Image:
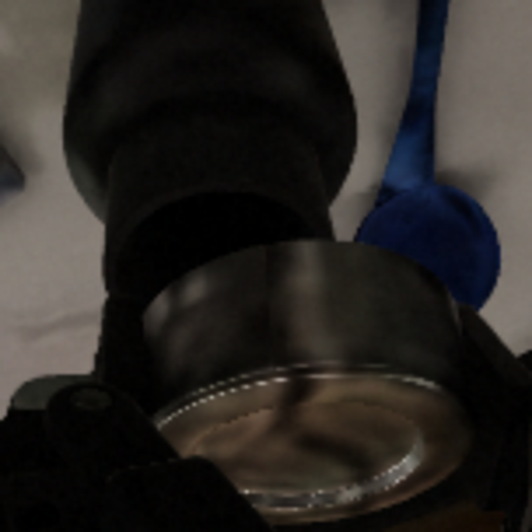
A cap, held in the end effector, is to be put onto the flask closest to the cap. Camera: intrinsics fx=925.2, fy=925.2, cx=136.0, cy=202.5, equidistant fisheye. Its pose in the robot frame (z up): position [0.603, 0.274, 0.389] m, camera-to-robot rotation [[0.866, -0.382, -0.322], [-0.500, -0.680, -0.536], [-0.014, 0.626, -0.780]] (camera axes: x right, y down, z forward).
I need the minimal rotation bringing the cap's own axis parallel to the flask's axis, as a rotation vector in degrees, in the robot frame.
[-8, 5, 0]
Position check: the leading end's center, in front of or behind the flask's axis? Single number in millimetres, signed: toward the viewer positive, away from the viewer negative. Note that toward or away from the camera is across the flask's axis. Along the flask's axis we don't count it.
8.2
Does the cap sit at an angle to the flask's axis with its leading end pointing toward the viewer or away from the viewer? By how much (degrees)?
toward, 9.0°
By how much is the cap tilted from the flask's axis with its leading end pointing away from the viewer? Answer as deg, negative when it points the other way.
-9.0
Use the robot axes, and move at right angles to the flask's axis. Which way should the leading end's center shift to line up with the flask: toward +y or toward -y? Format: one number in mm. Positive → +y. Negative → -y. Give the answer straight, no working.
-3.2
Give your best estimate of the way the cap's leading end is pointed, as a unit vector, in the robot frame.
[0.09, 0.13, -0.99]
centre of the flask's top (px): [221, 274]
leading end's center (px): [297, 340]
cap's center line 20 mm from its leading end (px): [306, 442]
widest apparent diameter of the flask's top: 238 px
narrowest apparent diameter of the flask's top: 174 px
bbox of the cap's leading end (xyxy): [136, 236, 456, 417]
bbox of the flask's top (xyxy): [101, 180, 339, 353]
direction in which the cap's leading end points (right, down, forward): [0.02, -0.74, 0.67]
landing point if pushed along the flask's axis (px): [281, 236]
